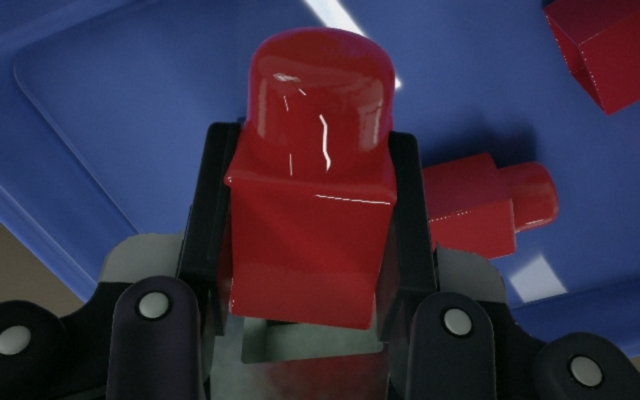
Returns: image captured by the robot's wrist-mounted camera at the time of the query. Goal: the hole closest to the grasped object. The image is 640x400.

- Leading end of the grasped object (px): [307, 271]
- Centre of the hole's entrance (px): [310, 301]
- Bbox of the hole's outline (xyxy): [240, 248, 384, 364]
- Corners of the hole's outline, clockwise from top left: [249, 259], [368, 248], [384, 351], [240, 364]
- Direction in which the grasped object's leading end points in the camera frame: [-0.07, 0.78, 0.63]
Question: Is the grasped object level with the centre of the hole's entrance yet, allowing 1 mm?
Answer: No
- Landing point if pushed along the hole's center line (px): [312, 301]
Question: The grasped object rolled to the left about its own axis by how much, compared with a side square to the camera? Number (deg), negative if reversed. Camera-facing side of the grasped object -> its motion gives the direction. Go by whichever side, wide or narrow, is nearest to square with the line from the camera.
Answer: 2
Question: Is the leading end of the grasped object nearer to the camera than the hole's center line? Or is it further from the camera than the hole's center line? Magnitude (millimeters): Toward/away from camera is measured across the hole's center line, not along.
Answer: 0 mm
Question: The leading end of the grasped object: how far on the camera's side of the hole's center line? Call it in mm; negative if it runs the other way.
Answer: 0
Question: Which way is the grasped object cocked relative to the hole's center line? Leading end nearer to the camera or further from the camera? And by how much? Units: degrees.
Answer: 0 deg
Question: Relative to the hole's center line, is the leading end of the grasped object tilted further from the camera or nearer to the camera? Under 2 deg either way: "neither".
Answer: neither
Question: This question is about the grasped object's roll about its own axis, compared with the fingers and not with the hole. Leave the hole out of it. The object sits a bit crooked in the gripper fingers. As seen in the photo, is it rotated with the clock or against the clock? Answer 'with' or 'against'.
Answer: with
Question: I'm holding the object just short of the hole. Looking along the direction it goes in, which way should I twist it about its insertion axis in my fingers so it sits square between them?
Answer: Counterclockwise
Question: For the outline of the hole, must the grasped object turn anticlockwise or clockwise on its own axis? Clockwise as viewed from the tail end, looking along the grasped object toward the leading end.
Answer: Anticlockwise
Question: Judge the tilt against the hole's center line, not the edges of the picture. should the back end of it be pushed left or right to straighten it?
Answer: left
